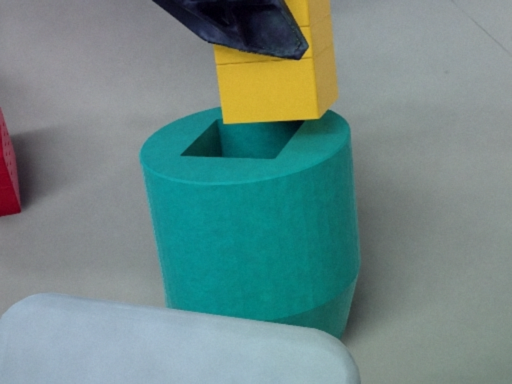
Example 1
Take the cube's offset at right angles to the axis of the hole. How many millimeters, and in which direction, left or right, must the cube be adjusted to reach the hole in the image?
14 mm, left

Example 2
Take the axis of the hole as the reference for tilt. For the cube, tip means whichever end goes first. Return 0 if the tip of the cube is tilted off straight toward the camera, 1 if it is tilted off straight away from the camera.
0
